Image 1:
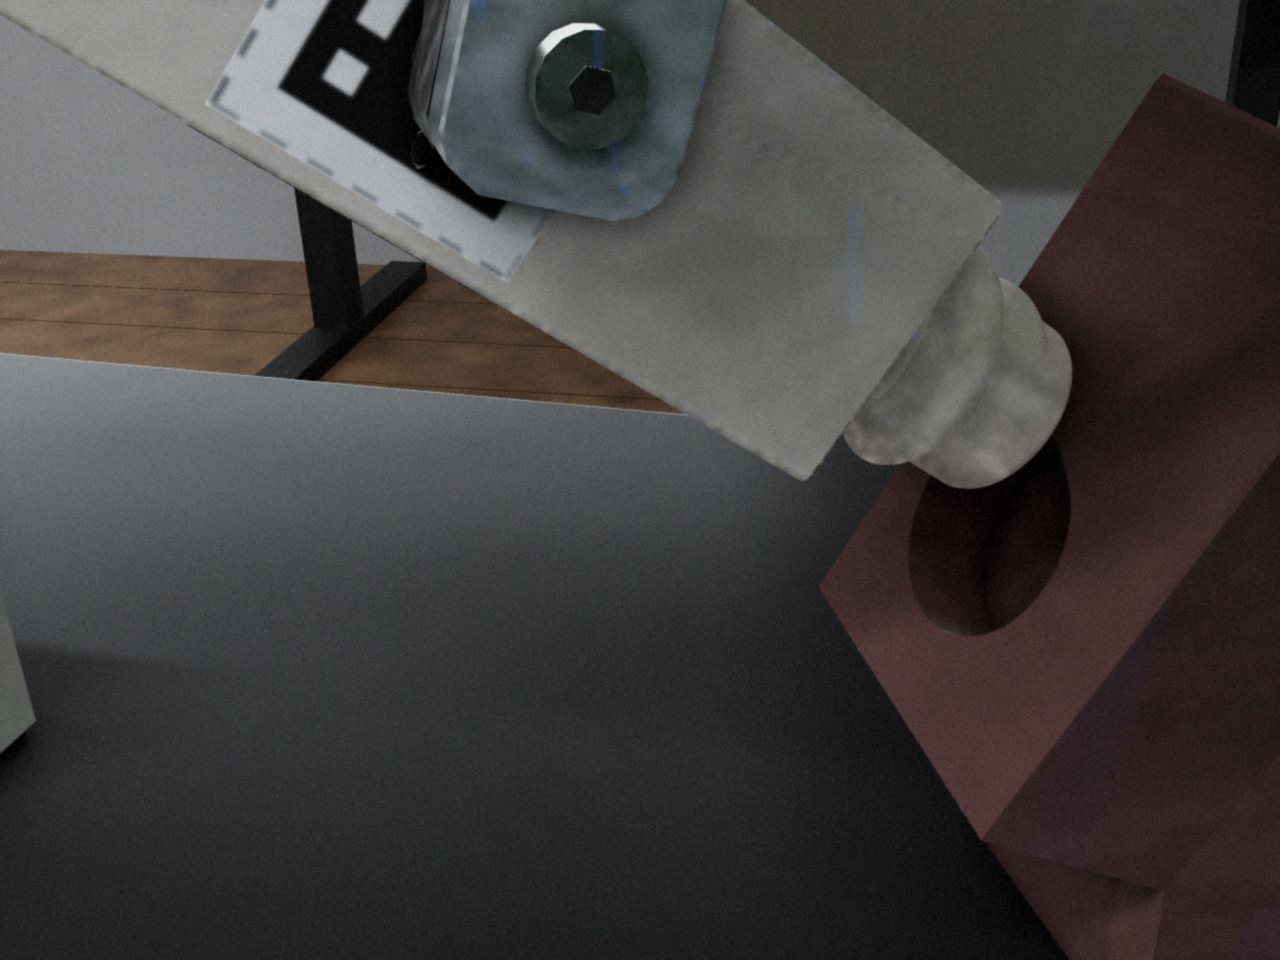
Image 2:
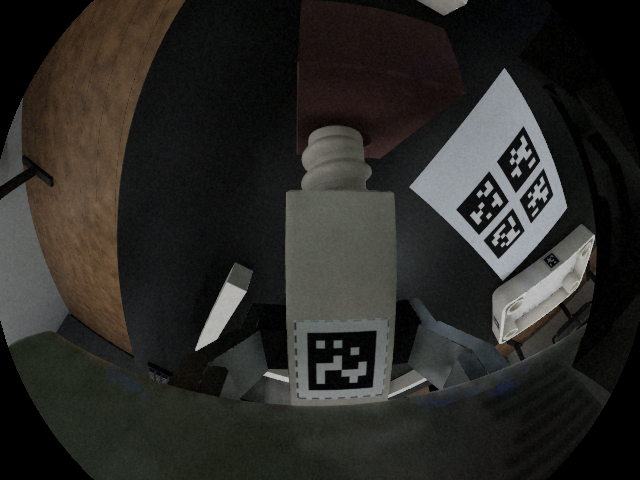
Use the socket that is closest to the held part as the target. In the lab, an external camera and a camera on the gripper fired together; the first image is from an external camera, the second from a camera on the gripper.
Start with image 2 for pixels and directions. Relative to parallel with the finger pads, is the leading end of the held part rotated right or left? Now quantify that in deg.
Right, 1°
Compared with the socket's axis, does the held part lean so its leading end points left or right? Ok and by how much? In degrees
Left, 1°
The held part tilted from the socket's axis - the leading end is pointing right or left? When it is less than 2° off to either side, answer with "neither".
neither
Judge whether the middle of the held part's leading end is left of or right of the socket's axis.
Left
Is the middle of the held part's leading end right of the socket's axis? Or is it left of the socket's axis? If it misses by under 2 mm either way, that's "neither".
Left
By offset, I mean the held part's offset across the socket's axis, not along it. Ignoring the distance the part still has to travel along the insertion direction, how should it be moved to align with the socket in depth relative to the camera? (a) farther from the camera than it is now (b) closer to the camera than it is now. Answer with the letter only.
a
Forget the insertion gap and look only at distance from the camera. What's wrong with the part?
Too close to the camera.
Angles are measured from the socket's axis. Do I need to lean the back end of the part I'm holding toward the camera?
No.
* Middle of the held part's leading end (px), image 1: (998, 406)
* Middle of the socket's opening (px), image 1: (988, 521)
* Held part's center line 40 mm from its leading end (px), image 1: (727, 223)
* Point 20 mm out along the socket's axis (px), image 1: (849, 464)
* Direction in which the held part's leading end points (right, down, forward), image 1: [0.77, 0.42, 0.48]
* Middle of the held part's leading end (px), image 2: (335, 138)
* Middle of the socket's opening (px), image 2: (342, 140)
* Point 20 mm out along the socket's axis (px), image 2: (343, 184)
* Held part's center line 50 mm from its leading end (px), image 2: (338, 274)
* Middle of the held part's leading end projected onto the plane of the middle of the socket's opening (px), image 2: (335, 129)
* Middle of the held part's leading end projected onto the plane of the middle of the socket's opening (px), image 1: (1023, 418)
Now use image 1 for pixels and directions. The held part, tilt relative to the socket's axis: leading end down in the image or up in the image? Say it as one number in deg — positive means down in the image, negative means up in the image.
7
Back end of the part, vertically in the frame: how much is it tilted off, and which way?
7°, up
